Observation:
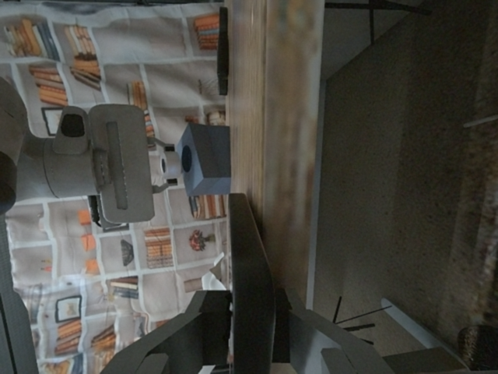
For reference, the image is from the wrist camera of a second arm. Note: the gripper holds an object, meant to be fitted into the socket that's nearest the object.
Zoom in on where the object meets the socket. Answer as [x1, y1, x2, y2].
[140, 110, 240, 210]
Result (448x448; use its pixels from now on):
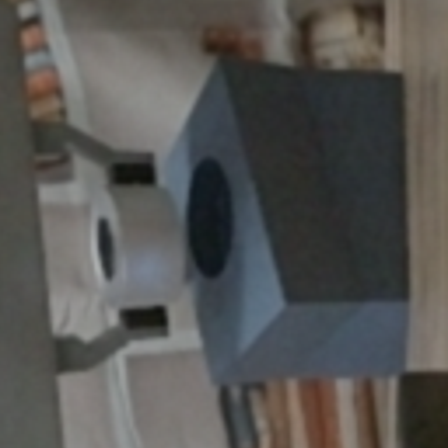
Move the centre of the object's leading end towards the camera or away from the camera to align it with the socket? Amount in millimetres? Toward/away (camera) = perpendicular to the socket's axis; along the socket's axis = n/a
Hard to tell from this view: somewhere between 19.0 mm towards and 2.0 mm towards. I'd look again from closer, or from another side.
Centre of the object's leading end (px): (165, 245)
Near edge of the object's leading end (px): (184, 247)
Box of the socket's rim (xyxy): [186, 157, 233, 279]
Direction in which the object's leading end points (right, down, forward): [0.79, -0.11, 0.61]
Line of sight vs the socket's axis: 69°
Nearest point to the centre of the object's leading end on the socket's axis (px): (174, 217)
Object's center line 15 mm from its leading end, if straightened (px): (130, 245)
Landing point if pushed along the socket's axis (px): (198, 246)
